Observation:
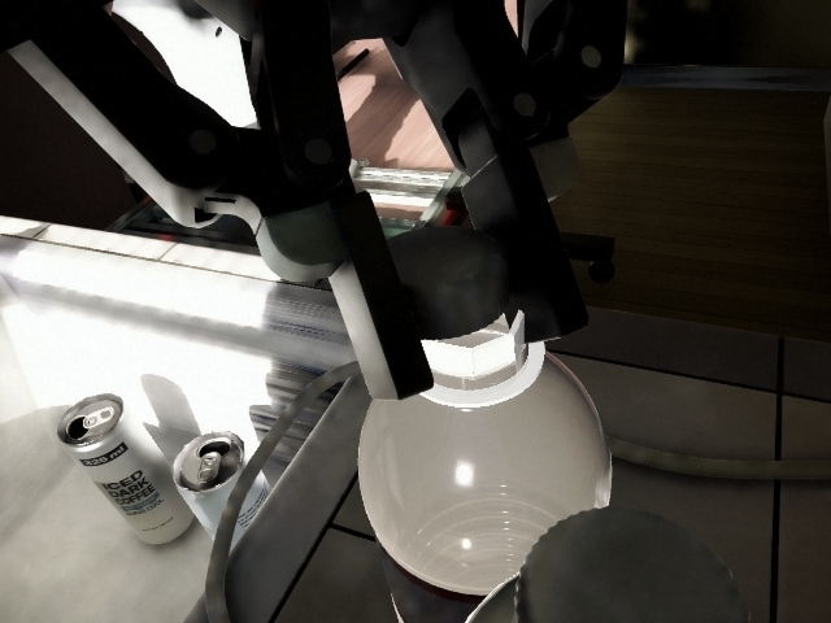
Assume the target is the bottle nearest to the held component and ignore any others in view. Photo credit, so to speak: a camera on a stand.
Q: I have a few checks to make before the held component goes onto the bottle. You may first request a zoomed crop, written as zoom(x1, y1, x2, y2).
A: zoom(270, 140, 610, 480)
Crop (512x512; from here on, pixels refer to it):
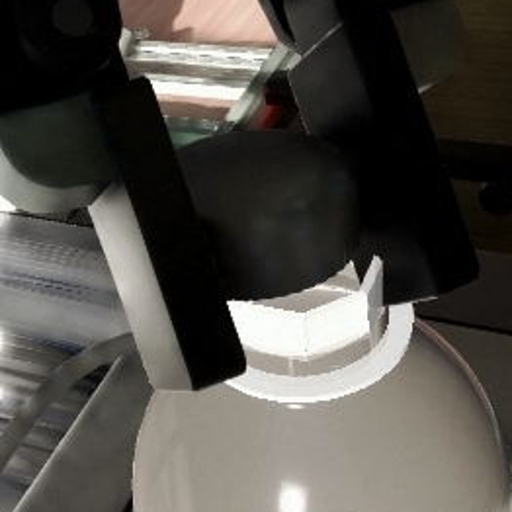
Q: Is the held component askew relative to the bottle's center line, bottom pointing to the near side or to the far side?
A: Near side
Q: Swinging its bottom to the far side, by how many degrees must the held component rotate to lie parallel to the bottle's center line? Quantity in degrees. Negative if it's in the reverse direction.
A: 7.0
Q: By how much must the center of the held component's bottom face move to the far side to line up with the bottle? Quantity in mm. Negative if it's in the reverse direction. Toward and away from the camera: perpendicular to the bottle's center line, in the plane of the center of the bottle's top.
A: -2.5
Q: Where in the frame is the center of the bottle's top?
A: (297, 260)
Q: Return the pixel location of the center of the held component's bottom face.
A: (254, 242)
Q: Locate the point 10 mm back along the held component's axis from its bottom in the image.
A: (247, 180)
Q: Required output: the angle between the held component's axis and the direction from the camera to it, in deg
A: 59.0
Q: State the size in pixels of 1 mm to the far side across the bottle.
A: 4.5
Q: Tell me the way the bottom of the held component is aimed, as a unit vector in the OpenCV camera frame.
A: [0.10, 0.85, 0.52]
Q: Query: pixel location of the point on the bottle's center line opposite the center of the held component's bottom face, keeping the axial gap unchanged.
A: (296, 248)
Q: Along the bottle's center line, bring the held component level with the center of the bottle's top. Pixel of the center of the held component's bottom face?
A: (255, 254)
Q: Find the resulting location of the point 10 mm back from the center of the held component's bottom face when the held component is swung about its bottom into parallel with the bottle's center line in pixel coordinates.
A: (246, 185)
